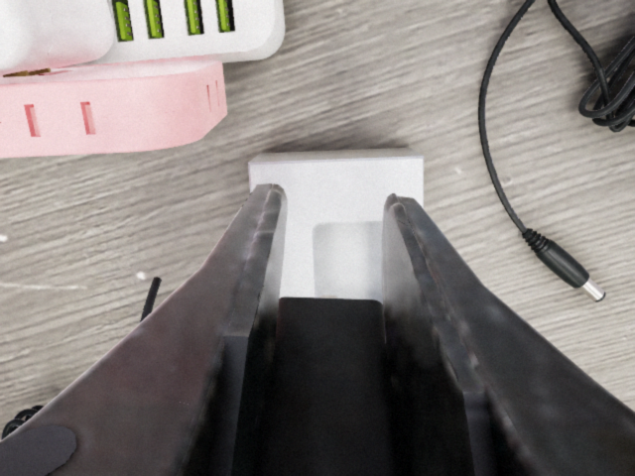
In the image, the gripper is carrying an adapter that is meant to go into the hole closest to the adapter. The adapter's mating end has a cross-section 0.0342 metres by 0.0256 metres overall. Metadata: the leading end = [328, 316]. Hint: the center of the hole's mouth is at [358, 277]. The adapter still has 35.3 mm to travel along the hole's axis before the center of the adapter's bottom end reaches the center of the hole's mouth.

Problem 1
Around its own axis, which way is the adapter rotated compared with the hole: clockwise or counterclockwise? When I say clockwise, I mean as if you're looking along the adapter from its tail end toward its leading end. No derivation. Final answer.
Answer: Clockwise

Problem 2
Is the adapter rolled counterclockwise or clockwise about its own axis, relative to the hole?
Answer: Clockwise

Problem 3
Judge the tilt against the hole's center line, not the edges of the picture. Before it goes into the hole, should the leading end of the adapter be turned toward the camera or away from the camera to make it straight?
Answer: away

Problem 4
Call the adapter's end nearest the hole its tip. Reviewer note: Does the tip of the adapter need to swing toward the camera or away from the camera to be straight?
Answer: The tip needs to swing 14° away from the camera.

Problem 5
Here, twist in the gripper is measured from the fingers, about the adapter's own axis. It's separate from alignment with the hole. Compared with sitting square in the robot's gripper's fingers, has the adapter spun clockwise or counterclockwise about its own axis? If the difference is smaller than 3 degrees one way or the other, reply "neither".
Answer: neither

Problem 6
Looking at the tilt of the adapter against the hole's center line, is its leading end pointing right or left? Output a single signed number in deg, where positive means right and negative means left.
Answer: 1

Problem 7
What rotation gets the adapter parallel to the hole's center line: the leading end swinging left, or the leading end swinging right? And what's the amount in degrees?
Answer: Left, 1 degree

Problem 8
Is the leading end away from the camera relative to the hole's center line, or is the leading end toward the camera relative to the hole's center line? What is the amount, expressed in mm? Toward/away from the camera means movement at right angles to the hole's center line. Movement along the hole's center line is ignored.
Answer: Toward, 1.1 mm

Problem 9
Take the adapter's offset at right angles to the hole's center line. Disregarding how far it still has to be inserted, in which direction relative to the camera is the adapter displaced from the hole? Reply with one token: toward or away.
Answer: toward

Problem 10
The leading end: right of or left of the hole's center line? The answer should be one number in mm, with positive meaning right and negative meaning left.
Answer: -9.7

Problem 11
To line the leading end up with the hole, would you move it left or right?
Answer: Right
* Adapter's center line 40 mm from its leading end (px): [325, 430]
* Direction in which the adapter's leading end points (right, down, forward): [0.03, -0.46, 0.89]
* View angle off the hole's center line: 18 degrees
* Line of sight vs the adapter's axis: 36 degrees
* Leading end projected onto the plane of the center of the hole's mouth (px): [329, 276]
